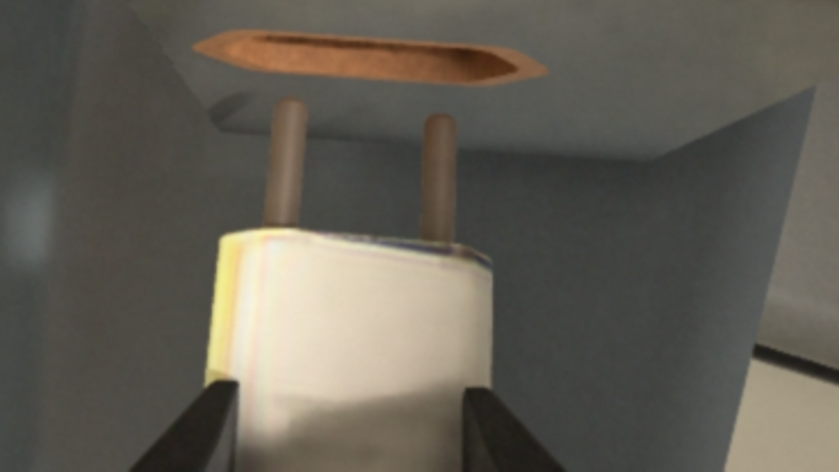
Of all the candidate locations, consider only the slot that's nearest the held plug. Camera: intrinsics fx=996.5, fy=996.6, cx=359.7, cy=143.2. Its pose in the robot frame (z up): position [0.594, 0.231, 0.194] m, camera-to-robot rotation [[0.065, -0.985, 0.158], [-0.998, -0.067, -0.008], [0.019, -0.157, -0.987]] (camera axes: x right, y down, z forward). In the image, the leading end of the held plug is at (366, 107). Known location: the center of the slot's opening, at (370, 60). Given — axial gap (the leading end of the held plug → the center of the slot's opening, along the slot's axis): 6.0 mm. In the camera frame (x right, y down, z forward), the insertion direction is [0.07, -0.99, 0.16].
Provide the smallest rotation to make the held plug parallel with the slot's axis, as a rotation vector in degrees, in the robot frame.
[0, -10, 0]
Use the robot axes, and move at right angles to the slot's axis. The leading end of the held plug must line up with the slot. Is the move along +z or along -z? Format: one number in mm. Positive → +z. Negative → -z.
1.5
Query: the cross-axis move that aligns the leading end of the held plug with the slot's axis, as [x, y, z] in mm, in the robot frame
[0.0, -0.1, 1.5]
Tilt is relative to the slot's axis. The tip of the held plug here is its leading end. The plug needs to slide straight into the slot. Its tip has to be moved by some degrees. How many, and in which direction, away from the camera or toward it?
10.1 degrees, toward the camera.
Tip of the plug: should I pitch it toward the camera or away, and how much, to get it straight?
Toward, 10.1°
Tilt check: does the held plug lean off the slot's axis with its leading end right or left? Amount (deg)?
left, 0.3°
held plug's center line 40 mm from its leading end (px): (348, 423)
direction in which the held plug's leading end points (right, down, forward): [0.06, -0.94, 0.33]
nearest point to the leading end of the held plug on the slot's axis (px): (367, 105)
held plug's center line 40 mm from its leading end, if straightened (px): (346, 422)
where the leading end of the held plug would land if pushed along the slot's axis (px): (369, 63)
